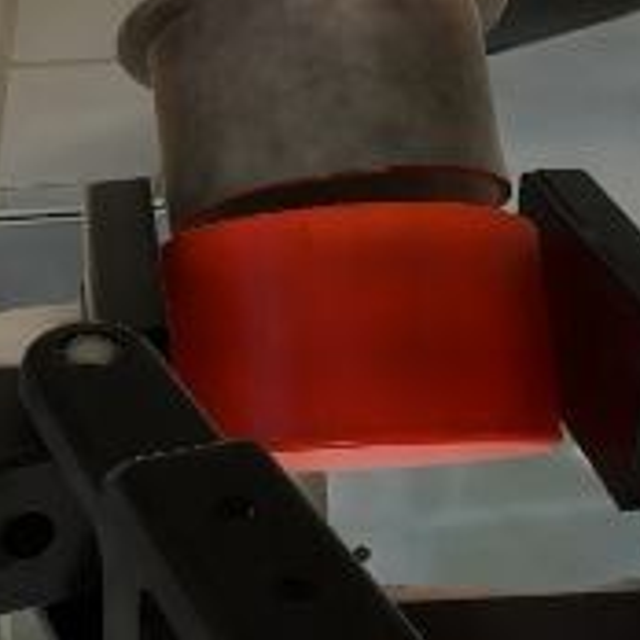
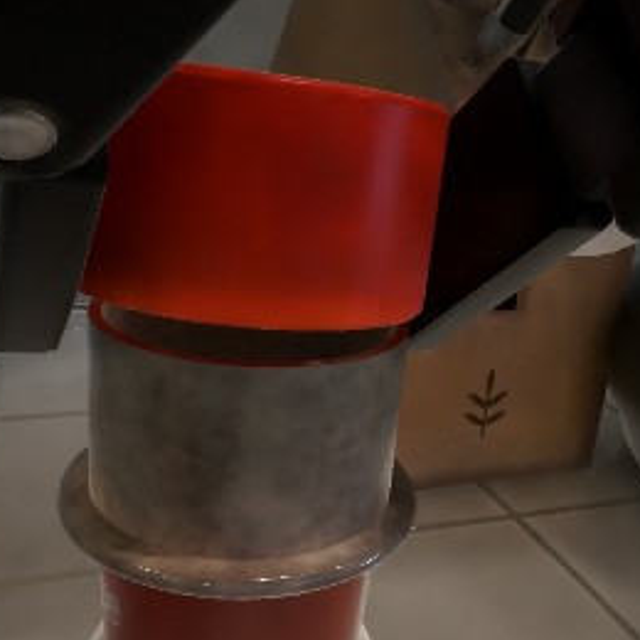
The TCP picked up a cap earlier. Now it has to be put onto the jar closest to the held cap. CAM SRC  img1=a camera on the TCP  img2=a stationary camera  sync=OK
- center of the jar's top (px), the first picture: (339, 219)
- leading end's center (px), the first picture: (338, 246)
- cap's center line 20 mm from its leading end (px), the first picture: (354, 427)
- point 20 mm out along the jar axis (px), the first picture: (368, 399)
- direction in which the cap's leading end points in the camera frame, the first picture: [-0.04, -0.97, 0.26]
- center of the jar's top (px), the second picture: (253, 311)
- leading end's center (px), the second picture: (248, 286)
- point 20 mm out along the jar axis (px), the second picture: (263, 140)
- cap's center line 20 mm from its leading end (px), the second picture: (263, 117)
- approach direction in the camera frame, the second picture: [-0.10, 0.95, 0.30]
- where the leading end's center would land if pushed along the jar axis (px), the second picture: (247, 305)
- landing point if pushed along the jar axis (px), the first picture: (335, 225)
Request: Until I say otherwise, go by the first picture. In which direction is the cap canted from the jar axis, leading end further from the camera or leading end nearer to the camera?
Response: nearer
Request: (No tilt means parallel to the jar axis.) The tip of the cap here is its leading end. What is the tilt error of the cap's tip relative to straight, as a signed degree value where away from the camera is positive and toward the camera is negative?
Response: -2°
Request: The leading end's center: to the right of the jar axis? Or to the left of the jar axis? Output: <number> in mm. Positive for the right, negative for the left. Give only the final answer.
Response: -1
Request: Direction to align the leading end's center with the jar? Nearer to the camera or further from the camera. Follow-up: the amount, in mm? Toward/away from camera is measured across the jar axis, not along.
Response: nearer, 2 mm
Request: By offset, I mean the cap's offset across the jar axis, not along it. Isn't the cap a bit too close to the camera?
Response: No
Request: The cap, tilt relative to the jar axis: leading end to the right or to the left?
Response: right
